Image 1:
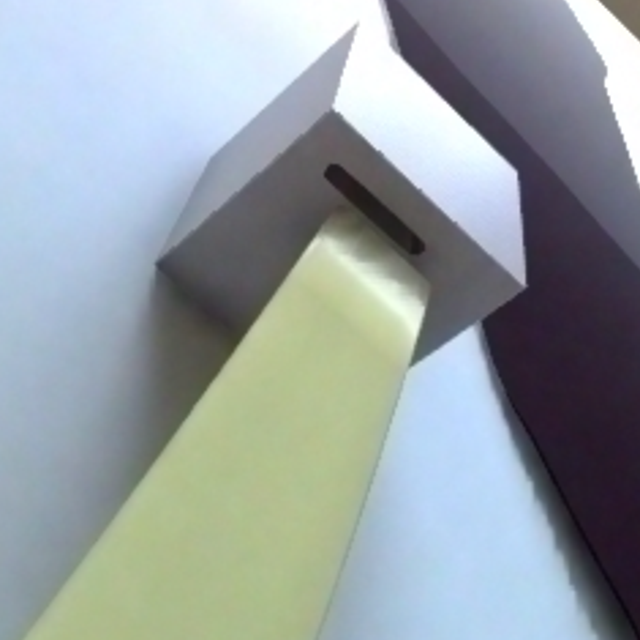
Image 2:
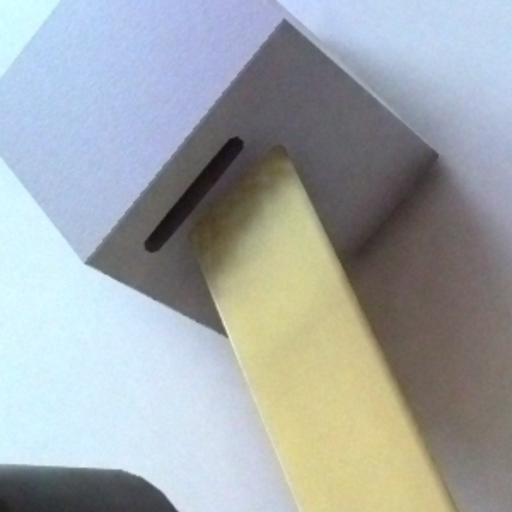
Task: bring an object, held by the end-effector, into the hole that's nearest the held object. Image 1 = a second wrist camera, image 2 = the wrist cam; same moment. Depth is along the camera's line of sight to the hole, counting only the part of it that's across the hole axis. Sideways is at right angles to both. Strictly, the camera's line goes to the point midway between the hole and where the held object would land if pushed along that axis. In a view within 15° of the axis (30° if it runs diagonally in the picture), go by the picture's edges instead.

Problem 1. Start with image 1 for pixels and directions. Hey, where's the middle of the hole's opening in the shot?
[375, 210]
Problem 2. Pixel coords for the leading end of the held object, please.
[383, 249]
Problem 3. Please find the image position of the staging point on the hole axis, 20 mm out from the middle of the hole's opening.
[365, 266]
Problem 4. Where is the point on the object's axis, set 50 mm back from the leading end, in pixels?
[329, 363]
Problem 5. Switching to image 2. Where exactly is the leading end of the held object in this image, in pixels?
[235, 192]
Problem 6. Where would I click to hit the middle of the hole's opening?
[193, 195]
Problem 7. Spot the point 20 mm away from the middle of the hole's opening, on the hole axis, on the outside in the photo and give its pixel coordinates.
[247, 257]
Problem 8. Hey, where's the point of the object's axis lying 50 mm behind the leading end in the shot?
[321, 387]
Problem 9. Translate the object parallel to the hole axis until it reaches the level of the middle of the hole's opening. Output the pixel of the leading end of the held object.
[222, 178]
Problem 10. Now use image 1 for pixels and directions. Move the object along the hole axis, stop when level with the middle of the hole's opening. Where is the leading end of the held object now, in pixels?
[385, 236]
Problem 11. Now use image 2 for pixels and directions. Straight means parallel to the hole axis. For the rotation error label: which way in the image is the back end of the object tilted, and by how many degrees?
Left, 13°
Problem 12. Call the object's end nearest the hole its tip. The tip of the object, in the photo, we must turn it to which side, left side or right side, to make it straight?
left
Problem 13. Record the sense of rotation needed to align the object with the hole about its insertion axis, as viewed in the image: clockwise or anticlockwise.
clockwise
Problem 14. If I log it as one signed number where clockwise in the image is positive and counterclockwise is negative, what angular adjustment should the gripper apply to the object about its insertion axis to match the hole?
5°
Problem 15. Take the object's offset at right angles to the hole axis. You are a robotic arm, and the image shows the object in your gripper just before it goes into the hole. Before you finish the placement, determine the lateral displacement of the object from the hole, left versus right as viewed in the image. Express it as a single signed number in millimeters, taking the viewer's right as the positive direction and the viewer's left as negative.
+6.3 mm
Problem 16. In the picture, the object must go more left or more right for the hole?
More left
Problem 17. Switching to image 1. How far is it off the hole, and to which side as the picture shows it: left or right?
2.9 mm to the right
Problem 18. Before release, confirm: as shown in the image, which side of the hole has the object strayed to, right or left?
Right
